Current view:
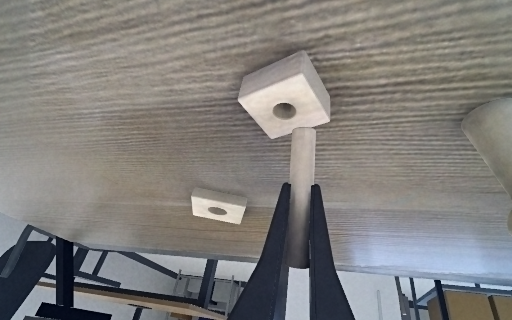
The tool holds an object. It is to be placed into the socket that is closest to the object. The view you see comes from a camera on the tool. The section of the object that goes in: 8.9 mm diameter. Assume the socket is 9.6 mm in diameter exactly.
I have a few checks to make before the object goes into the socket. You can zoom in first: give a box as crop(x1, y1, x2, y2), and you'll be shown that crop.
crop(190, 50, 390, 250)
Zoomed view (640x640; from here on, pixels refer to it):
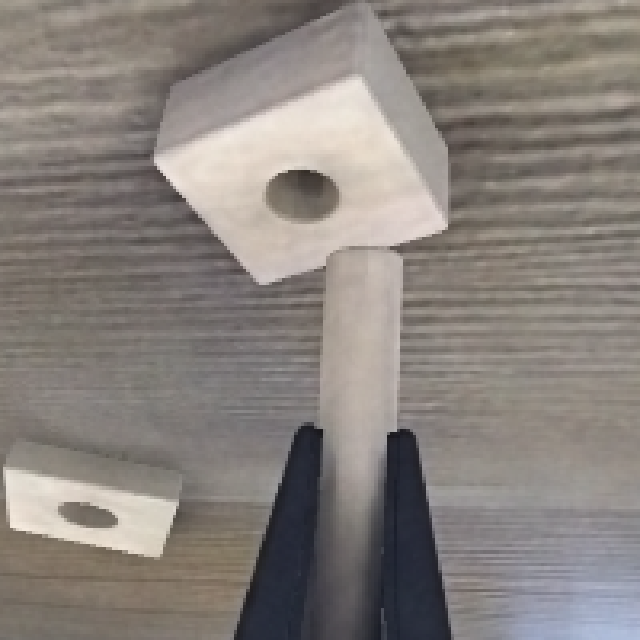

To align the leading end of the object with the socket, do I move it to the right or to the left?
Left

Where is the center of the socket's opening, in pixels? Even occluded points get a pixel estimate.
x=301, y=198

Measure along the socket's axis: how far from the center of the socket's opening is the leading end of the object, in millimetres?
13.7 mm

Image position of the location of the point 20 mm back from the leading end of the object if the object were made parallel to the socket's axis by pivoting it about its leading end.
x=355, y=399

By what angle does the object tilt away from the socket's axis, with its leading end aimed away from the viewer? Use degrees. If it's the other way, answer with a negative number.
-25

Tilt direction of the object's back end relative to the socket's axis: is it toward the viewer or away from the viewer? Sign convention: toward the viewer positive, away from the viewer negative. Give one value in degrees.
-25

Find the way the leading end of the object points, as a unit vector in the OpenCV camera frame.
[0.06, -0.99, 0.15]

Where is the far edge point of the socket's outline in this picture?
x=300, y=224

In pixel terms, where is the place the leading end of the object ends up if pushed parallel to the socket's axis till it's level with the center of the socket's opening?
x=369, y=173

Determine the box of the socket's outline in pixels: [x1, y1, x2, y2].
[265, 171, 339, 223]

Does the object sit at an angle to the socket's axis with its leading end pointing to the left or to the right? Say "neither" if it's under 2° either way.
Left

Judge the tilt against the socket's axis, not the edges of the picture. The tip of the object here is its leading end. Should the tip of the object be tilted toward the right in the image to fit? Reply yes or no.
yes

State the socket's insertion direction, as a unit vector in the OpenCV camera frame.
[0.15, -0.82, 0.55]

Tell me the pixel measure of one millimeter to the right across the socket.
7.5

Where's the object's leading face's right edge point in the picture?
x=403, y=256

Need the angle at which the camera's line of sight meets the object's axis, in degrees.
74

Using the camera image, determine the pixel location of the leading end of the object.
x=364, y=254

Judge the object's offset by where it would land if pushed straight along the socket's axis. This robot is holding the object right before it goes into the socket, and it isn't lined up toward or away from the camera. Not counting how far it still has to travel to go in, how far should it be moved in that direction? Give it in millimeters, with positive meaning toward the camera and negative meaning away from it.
-5.4 mm

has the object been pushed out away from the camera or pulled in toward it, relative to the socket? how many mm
pulled in toward the camera, 5.4 mm

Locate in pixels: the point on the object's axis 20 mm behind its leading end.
x=358, y=424
